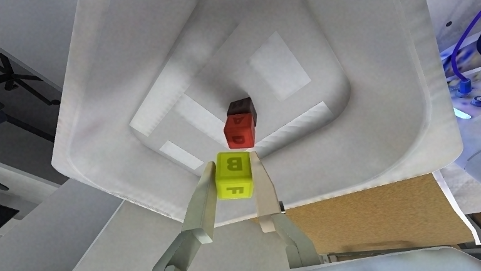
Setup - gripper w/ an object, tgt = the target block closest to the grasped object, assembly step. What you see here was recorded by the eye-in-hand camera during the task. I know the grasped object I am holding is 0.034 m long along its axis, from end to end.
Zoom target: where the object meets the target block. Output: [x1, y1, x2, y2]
[190, 110, 290, 210]
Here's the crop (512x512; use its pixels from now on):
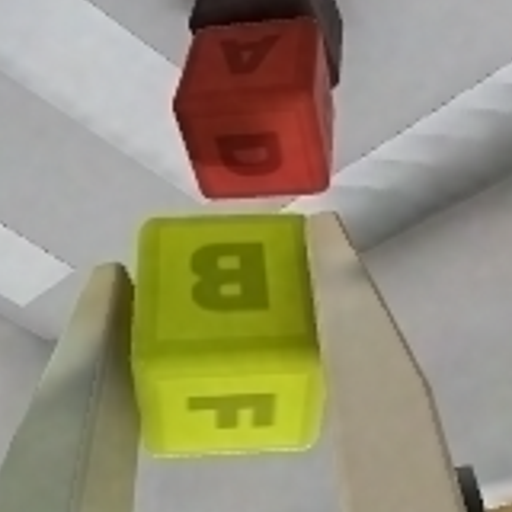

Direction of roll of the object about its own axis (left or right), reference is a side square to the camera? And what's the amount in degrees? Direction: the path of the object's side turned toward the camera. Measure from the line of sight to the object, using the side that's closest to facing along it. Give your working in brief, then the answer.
Across its leading end, its midline runs from (146, 265) to (302, 259)
Square to the camera, that would run from (147, 267) to (302, 258)
So it's rolled about 2° right
So: 2° right

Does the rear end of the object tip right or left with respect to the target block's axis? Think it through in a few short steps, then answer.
Leading end at (225, 262)
30 mm back along its center line: (231, 392)
If it were straight, that would be at (201, 391)
The difference has a component of 29.8 px right
At about 5.48 px/mm, that's 29.8 / 5.48 = 5.4 mm
Its rear end leans asin(5.4 / 30) = 10° that way, so its leading end points left
So: right

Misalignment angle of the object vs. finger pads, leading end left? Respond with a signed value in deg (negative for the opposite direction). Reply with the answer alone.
-1

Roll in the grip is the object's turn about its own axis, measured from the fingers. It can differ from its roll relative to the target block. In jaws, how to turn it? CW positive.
-17°

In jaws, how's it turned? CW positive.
+17°

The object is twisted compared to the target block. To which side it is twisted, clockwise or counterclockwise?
Clockwise

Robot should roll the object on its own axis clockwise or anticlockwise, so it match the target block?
anticlockwise

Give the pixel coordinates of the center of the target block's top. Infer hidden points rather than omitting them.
(252, 154)

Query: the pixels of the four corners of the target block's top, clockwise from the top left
(171, 108), (307, 97), (326, 197), (204, 204)

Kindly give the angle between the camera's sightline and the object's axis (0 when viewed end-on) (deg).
51

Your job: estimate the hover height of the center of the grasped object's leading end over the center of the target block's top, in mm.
33.3

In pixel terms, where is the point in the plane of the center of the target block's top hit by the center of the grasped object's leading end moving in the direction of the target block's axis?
(245, 155)
